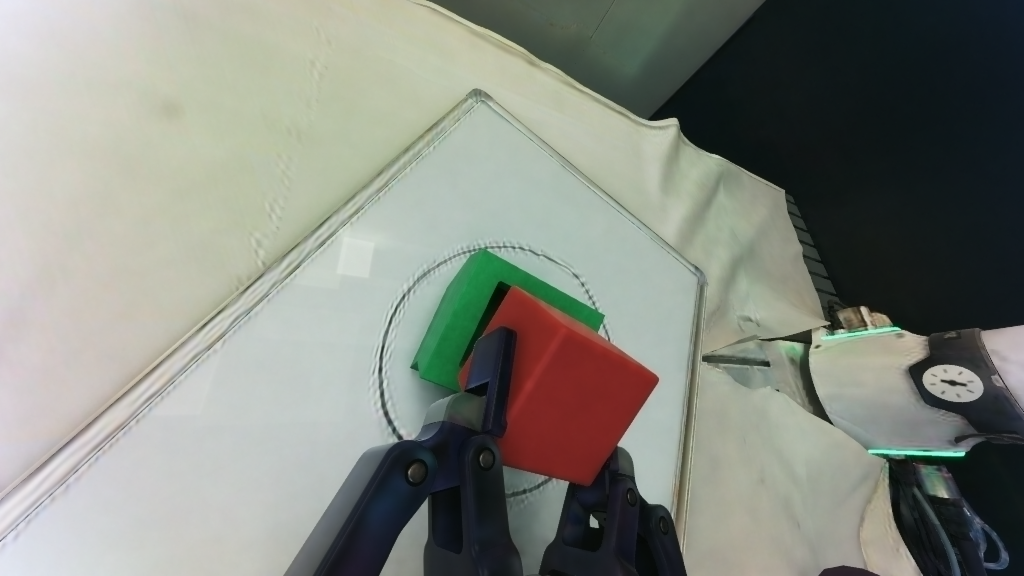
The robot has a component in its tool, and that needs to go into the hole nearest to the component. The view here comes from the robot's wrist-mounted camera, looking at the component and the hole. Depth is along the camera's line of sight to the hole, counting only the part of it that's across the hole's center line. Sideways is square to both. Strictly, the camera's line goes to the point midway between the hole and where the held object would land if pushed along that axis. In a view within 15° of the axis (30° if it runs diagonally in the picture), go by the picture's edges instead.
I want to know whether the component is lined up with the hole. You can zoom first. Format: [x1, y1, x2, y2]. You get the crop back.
[390, 230, 610, 450]
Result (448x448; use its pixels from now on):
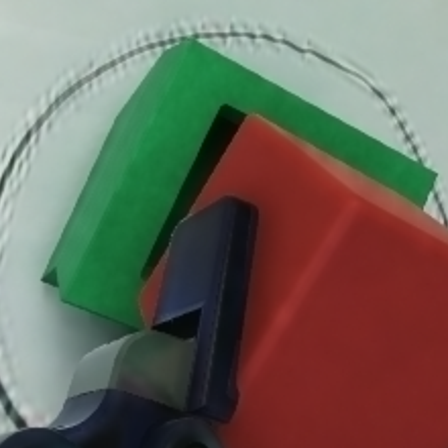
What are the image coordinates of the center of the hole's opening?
(261, 226)
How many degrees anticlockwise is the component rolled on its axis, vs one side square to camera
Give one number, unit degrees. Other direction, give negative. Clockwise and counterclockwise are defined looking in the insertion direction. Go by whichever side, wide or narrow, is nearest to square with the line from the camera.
+23
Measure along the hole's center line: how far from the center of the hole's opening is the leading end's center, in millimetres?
25.4 mm
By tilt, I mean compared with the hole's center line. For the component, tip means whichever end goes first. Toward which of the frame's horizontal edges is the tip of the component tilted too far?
Toward the top edge
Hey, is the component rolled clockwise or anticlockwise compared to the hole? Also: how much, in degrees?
1° clockwise
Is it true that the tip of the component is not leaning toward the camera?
No
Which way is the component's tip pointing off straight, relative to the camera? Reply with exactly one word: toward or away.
toward
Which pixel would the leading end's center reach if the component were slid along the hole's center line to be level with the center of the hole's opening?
(243, 227)
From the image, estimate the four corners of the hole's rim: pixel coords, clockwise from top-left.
(222, 101), (371, 179), (299, 345), (137, 278)
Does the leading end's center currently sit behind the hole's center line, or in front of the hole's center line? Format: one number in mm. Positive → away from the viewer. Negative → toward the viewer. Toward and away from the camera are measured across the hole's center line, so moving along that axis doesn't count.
-4.8
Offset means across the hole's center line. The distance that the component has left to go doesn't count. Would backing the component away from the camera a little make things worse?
No
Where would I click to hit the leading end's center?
(276, 244)
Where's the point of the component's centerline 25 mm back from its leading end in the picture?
(321, 301)
